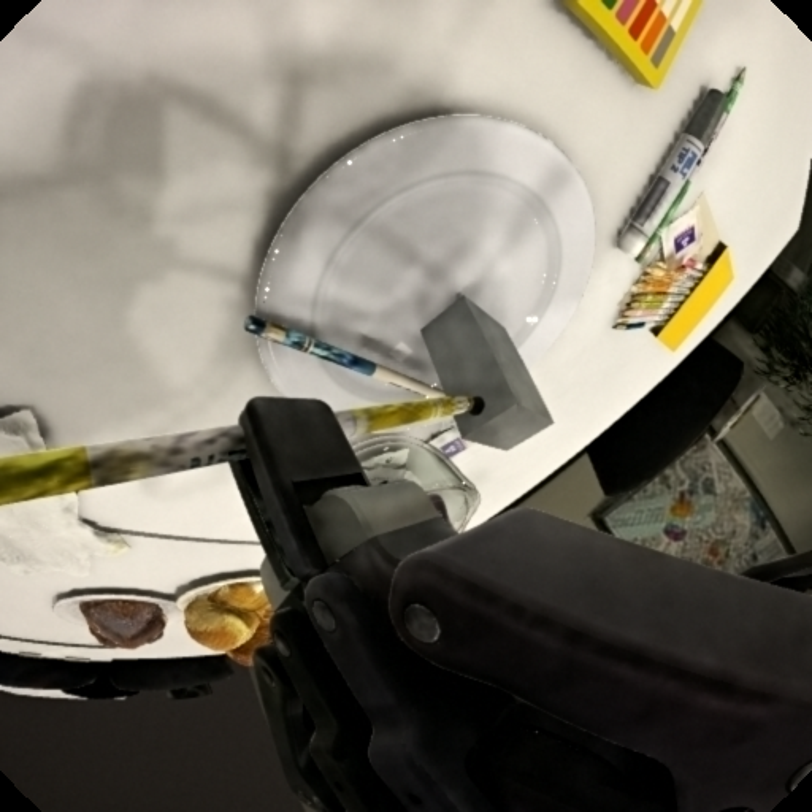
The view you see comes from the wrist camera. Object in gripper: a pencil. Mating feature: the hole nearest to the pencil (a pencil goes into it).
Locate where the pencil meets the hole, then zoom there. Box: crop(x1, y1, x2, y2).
crop(380, 310, 540, 470)
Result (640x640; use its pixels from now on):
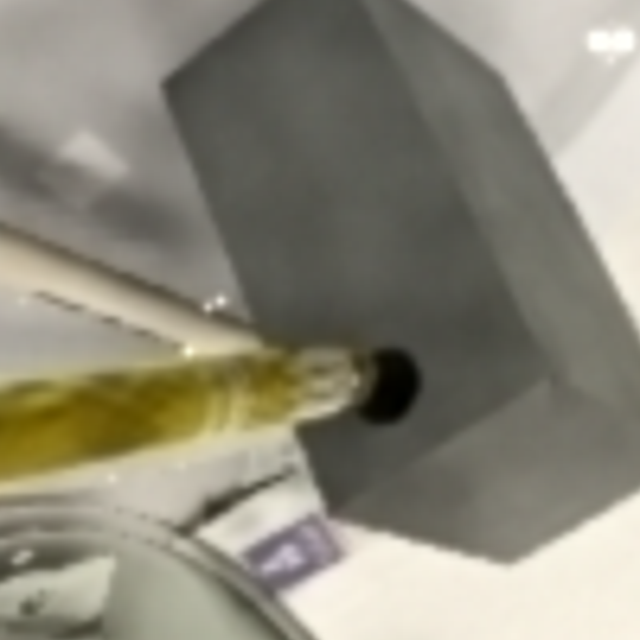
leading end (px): [349, 372]
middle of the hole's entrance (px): [385, 386]
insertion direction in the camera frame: [0.66, 0.22, 0.72]
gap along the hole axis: 7.6 mm
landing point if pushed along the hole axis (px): [387, 387]
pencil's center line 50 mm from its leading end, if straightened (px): [9, 234]
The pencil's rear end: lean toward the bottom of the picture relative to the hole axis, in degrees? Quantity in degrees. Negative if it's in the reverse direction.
13.7
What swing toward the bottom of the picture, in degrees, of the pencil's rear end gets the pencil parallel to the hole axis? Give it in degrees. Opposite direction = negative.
-13.7
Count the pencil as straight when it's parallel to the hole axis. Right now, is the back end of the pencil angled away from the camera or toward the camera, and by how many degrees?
Toward the camera, 13.1 degrees
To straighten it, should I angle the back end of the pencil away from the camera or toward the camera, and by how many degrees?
Away from the camera, 13.1 degrees
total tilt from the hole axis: 18.9 deg
